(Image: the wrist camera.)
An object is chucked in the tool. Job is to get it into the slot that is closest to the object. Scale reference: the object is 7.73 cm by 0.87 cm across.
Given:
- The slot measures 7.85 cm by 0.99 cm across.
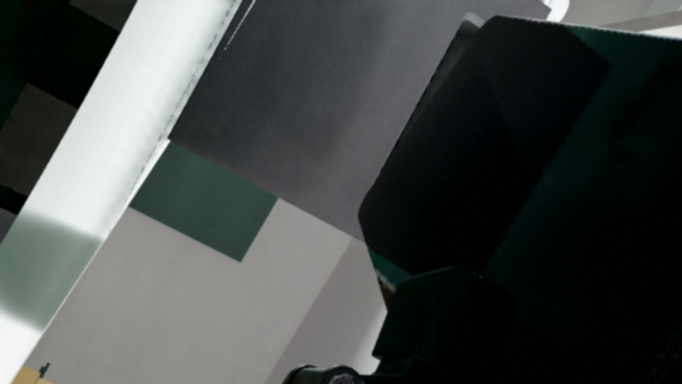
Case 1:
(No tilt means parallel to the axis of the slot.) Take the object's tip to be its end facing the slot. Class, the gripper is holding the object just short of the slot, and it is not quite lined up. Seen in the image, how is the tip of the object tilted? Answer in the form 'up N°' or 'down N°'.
up 11°
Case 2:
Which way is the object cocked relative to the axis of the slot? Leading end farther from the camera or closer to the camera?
Farther
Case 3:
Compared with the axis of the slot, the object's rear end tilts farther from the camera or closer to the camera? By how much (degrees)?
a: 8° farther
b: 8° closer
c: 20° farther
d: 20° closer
b
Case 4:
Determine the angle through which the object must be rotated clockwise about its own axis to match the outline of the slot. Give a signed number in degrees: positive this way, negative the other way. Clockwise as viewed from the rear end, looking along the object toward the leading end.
-2
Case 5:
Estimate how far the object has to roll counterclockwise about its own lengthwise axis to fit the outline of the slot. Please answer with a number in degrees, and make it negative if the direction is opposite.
2
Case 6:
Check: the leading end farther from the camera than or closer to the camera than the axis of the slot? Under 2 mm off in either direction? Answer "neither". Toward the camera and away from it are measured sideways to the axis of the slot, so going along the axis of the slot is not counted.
Closer
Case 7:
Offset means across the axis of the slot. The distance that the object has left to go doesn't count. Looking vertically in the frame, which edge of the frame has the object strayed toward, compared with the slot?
The bottom edge
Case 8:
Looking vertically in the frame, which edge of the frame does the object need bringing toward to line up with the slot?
The top edge
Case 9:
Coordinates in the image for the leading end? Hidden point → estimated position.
[429, 122]
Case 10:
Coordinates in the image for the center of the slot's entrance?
[425, 114]
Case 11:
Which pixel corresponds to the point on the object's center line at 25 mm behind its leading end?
[448, 140]
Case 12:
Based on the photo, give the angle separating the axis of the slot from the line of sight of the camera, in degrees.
21
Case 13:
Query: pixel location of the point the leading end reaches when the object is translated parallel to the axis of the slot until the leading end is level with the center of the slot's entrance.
[395, 119]
